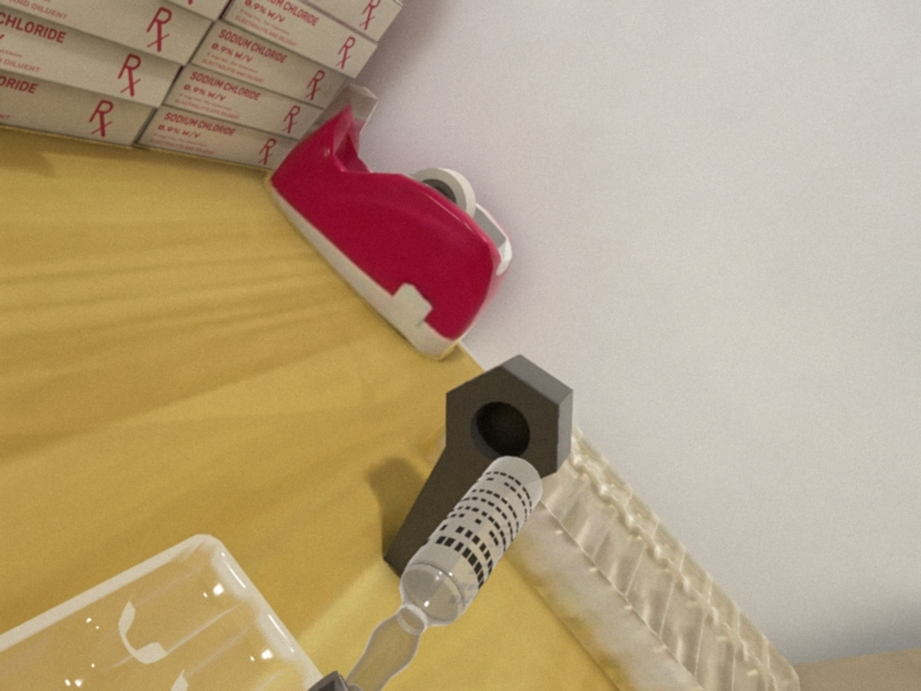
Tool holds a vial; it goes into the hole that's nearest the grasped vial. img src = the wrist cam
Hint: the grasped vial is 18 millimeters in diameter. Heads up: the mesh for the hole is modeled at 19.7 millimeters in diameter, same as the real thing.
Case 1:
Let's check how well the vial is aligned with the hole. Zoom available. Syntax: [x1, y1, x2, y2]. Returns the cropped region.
[400, 400, 680, 680]
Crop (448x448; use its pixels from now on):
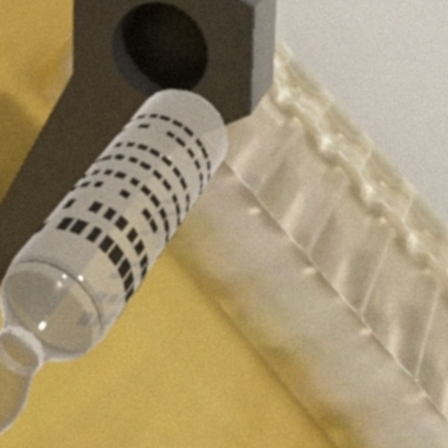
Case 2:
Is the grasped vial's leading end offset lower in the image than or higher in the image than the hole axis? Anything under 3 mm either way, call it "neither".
lower
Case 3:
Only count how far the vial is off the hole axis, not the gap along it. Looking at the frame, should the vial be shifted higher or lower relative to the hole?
Higher
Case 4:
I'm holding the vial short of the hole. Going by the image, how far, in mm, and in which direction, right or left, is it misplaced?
8.1 mm, right
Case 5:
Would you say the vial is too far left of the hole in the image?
No
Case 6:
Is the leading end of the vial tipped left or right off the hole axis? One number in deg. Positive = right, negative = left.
7
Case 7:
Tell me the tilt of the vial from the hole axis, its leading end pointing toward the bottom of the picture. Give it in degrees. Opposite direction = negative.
-13
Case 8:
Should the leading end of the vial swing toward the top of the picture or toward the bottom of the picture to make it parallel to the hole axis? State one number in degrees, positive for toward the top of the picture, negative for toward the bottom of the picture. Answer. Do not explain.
-13
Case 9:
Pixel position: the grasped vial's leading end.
[186, 127]
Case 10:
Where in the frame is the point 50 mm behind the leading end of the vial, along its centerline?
[57, 299]
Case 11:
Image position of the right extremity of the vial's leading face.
[231, 136]
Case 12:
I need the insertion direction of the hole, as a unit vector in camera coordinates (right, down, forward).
[0.36, -0.15, 0.92]
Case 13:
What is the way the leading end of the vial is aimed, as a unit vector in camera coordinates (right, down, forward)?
[0.46, -0.36, 0.81]
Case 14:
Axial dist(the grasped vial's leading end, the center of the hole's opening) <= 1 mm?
no
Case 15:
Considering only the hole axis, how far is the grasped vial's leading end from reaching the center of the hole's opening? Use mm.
7.9 mm
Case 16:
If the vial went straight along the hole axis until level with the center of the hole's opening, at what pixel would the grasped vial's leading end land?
[198, 113]
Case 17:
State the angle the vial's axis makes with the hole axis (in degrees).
14 degrees
